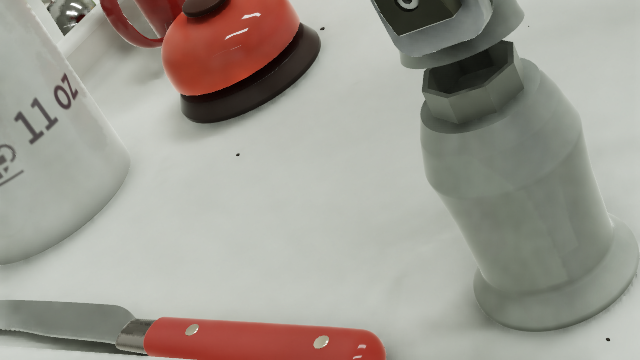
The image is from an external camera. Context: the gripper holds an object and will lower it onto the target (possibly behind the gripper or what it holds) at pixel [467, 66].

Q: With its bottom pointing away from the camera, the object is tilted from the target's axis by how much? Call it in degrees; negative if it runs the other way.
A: -9
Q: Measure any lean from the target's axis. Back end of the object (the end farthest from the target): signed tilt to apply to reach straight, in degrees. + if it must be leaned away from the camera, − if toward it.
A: -9°
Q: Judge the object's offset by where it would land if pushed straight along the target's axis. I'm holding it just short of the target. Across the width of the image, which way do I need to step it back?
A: To the left.
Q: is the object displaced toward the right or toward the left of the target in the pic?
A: toward the right
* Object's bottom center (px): [461, 36]
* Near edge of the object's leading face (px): [470, 56]
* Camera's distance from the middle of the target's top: 23.1 cm
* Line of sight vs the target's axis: 62°
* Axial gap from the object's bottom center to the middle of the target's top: 8 mm
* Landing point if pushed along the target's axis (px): [473, 65]
